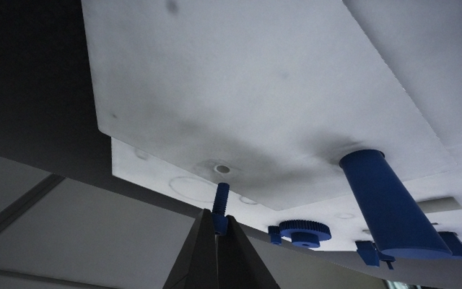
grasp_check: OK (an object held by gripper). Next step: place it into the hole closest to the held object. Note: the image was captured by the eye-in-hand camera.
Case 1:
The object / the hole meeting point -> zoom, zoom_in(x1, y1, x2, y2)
zoom_in(180, 150, 280, 250)
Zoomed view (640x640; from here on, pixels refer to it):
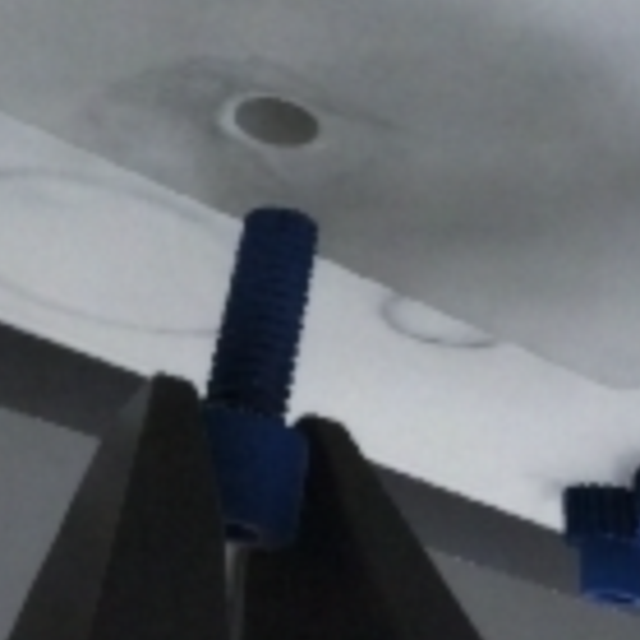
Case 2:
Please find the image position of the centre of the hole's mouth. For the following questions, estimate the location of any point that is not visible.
(275, 124)
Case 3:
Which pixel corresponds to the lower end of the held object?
(282, 225)
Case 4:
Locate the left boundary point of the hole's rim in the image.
(233, 115)
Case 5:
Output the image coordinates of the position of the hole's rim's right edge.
(317, 133)
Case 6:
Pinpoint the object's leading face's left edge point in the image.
(244, 217)
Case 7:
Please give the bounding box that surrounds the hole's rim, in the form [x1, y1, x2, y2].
[234, 99, 317, 147]
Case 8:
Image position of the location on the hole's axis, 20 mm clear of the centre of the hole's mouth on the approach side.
(232, 314)
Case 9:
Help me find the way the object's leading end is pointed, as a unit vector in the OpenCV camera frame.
[0.15, -0.73, 0.67]
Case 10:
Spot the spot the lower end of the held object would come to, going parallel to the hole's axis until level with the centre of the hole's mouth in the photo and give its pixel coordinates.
(294, 166)
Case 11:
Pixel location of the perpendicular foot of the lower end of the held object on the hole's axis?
(261, 184)
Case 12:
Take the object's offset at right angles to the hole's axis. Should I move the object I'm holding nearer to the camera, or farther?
I should move it nearer.
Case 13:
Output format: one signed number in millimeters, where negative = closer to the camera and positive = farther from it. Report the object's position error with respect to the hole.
7.7
